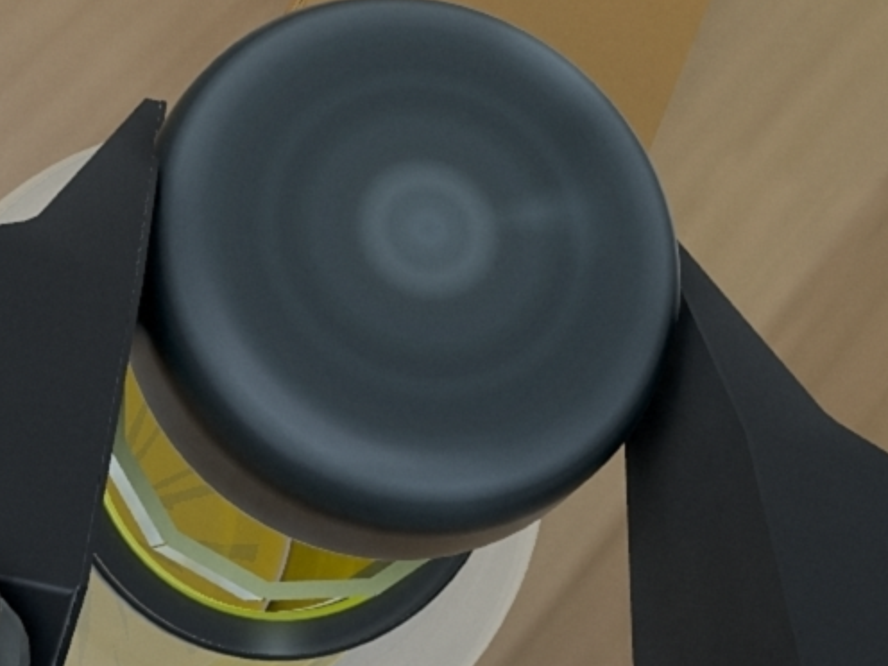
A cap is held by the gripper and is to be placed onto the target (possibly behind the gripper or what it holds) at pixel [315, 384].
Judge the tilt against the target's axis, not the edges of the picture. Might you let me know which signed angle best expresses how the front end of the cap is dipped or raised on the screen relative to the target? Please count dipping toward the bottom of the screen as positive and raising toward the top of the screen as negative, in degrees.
+10°
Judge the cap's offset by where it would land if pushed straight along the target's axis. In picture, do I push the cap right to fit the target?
No
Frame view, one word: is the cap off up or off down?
up
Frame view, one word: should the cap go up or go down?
down
